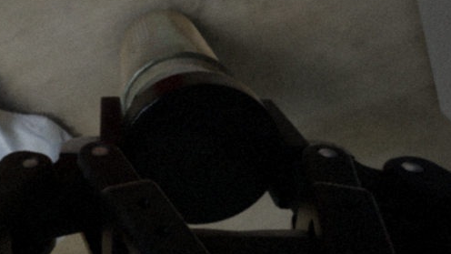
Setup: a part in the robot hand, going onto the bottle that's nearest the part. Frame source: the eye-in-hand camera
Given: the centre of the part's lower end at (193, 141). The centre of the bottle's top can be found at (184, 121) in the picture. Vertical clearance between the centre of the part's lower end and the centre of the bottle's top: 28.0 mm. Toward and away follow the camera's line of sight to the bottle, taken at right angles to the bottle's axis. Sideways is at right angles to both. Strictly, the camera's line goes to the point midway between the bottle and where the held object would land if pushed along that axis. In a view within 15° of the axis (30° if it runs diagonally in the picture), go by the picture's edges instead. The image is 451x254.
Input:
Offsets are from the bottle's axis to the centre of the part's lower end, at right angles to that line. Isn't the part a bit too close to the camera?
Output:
Yes
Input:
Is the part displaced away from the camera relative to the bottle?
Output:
No
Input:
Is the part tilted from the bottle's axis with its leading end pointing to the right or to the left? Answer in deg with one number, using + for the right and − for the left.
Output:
0
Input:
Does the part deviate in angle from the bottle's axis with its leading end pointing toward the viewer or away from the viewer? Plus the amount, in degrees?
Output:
1° toward
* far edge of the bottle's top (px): (201, 168)
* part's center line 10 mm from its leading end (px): (199, 157)
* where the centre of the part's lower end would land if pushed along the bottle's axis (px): (181, 107)
